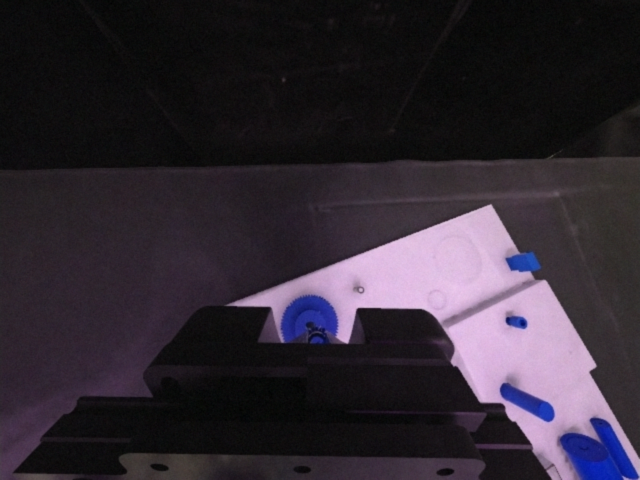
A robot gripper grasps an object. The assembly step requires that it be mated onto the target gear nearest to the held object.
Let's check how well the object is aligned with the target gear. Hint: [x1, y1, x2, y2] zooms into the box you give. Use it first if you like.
[280, 280, 380, 380]
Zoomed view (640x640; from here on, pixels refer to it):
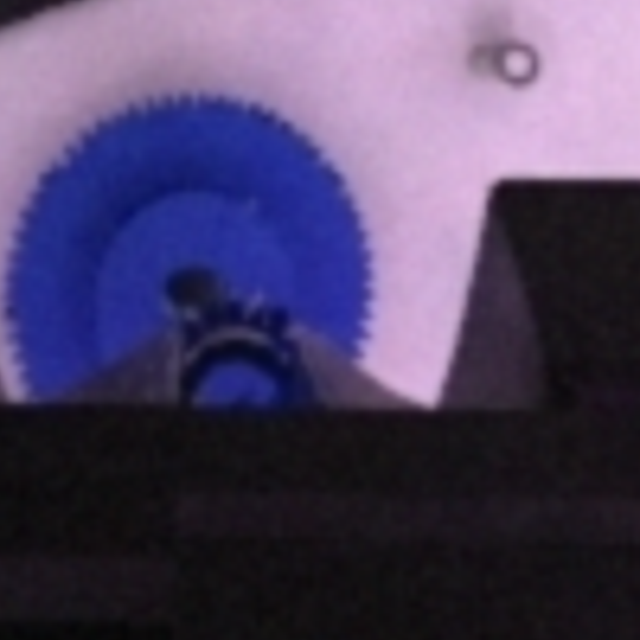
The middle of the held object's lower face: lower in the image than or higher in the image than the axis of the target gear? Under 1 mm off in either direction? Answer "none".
Lower
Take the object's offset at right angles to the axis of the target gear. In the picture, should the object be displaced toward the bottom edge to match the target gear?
No
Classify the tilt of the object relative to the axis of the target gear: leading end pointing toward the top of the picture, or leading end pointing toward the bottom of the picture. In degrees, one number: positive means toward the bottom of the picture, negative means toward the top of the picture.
4
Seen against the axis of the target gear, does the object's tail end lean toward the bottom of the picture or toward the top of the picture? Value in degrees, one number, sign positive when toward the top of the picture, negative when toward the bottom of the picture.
4
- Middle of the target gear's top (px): [195, 298]
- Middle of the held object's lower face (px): [235, 381]
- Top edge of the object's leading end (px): [235, 290]
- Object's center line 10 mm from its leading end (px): [236, 395]
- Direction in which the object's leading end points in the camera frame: [-0.03, 0.31, 0.95]
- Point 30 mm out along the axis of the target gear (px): [208, 340]
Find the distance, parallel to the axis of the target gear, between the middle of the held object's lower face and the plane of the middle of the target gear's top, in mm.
Unclear from nearly end-on: probably 33 to 56 mm. A side view would help.
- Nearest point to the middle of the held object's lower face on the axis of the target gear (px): [211, 350]
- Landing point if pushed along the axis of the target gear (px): [215, 324]
